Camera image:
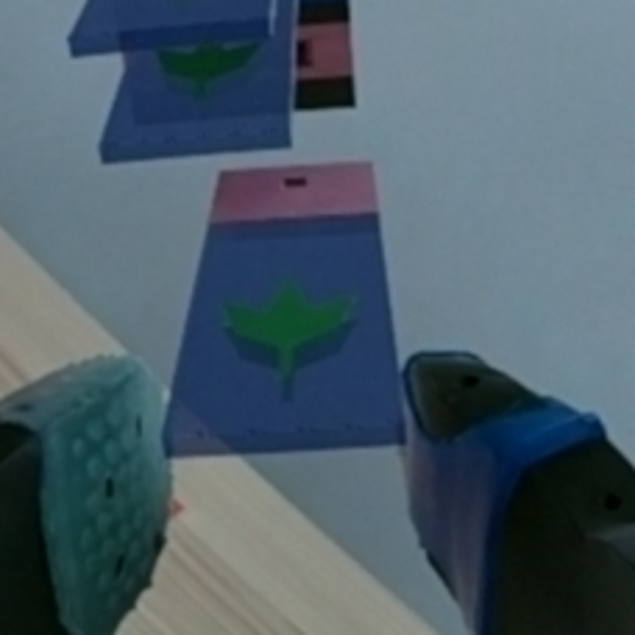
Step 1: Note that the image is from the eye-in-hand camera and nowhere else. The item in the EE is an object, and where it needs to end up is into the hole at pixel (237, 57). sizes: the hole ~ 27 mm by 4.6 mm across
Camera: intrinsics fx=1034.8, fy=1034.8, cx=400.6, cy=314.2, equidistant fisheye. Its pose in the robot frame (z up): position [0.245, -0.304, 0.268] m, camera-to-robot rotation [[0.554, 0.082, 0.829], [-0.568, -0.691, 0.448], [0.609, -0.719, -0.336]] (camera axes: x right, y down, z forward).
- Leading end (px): [296, 173]
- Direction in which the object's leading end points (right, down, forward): [-0.07, -0.49, 0.87]
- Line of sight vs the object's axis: 21°
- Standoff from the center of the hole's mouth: 29.6 mm
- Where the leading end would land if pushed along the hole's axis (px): [300, 91]
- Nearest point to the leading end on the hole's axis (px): [224, 136]

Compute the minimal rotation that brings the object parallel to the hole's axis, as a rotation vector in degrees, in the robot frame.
[7, -6, 6]

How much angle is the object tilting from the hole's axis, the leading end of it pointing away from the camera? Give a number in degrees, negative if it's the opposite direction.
11

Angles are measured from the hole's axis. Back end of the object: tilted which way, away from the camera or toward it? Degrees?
Toward the camera, 11°

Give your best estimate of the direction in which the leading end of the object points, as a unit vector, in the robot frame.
[0.64, 0.77, 0.01]

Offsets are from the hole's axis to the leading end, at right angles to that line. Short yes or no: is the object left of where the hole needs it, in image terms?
No

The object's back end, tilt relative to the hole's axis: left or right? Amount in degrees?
1° left

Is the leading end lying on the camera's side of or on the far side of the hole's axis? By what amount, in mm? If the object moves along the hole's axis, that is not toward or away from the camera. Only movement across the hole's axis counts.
6.0 mm to the far side

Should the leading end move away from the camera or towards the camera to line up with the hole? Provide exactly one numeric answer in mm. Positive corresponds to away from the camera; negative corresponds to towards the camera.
-6.0

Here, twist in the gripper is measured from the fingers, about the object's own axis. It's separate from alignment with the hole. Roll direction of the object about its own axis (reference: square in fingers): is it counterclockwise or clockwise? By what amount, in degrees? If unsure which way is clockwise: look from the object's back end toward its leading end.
0°
